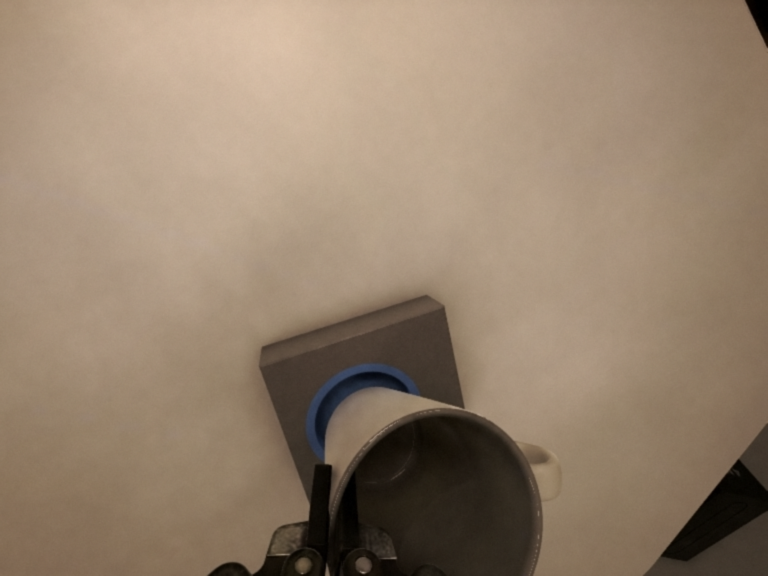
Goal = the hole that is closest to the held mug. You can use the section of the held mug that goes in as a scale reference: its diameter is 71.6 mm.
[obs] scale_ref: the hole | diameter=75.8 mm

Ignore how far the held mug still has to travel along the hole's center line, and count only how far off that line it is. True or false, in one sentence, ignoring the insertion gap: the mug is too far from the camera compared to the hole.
True, it is too far from the camera.

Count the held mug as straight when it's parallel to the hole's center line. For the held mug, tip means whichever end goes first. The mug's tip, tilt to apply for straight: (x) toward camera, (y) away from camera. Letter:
x

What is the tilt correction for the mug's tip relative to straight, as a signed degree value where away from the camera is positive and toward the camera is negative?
-19.7°

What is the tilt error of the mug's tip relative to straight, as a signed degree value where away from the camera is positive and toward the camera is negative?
+19.7°
